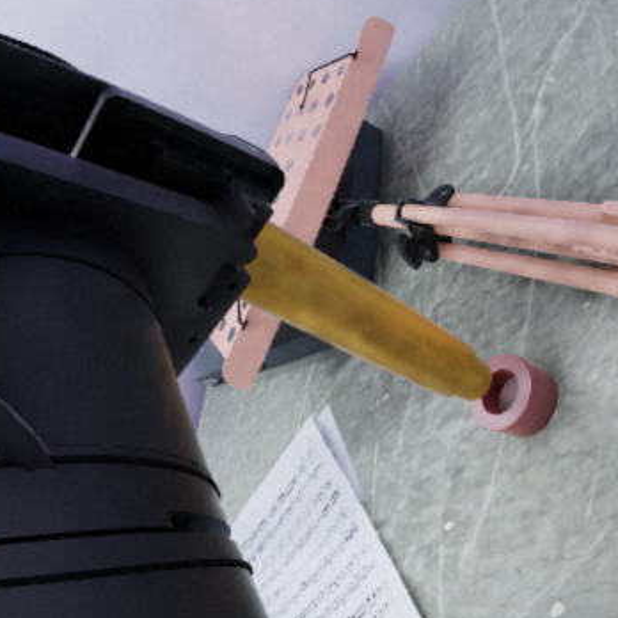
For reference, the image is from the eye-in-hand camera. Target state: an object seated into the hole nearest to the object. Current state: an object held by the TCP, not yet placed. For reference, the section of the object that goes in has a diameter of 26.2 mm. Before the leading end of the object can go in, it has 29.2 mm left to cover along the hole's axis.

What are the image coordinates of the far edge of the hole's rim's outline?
(483,386)
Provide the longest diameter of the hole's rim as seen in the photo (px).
47 px
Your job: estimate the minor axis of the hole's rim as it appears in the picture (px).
34 px
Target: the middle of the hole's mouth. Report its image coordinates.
(499,391)
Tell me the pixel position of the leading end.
(476,381)
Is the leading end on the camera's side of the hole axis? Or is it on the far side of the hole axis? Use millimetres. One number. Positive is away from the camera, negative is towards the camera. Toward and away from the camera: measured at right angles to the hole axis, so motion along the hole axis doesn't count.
-4.7
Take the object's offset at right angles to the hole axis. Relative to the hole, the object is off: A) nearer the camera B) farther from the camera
A
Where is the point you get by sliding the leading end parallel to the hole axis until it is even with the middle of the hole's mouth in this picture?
(505,392)
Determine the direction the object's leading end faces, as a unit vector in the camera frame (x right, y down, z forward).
[0.85, 0.47, 0.23]
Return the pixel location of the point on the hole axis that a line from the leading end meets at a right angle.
(469,381)
